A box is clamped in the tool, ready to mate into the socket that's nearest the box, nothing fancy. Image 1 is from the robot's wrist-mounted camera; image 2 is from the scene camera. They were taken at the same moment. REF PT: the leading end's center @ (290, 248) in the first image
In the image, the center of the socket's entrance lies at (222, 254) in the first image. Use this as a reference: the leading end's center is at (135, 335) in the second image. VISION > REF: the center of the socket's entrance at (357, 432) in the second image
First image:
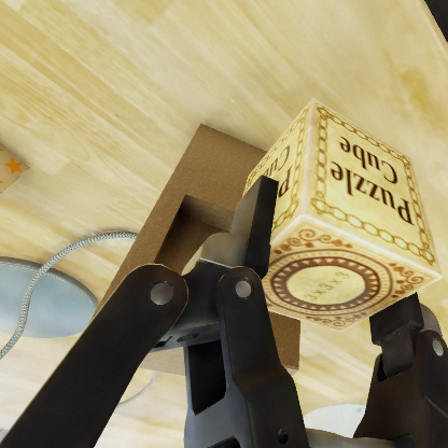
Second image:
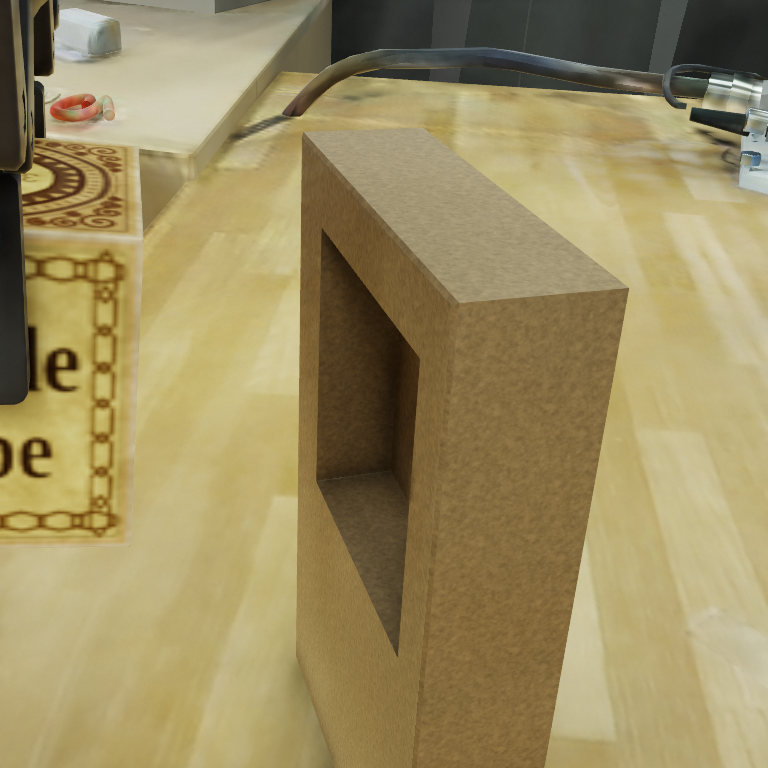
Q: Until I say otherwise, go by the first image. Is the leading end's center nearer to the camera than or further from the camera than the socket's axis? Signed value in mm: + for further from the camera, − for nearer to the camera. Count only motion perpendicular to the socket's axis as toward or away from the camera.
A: -5.9
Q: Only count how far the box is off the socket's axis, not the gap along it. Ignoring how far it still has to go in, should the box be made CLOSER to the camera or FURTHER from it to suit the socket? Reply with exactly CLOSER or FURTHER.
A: FURTHER
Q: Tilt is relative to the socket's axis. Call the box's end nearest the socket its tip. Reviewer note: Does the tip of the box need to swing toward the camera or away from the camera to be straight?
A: The tip needs to swing 3.4° toward the camera.
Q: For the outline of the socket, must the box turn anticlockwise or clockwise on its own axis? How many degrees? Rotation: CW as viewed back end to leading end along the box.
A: Clockwise, 1.1°
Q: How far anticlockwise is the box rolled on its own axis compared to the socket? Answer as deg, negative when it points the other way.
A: 1.1
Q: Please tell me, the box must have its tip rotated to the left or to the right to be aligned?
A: To the right.
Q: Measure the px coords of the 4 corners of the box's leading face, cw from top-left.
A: (248, 175), (339, 218), (341, 332), (215, 295)
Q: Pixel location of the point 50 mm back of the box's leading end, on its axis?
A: (358, 189)
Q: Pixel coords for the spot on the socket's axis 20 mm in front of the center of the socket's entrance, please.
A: (236, 232)
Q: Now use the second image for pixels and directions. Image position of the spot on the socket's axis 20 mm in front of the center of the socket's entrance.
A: (257, 444)
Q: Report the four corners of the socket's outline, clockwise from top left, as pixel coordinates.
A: (321, 227), (420, 358), (397, 658), (316, 481)
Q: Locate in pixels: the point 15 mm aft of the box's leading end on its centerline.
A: (54, 332)
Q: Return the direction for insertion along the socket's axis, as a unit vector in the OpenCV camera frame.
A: [0.95, -0.11, 0.29]
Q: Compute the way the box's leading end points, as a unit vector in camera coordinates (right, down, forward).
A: [0.97, 0.03, 0.26]
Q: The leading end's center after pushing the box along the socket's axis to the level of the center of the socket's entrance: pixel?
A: (330, 317)
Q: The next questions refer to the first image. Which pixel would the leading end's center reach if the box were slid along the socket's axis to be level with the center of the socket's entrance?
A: (256, 291)
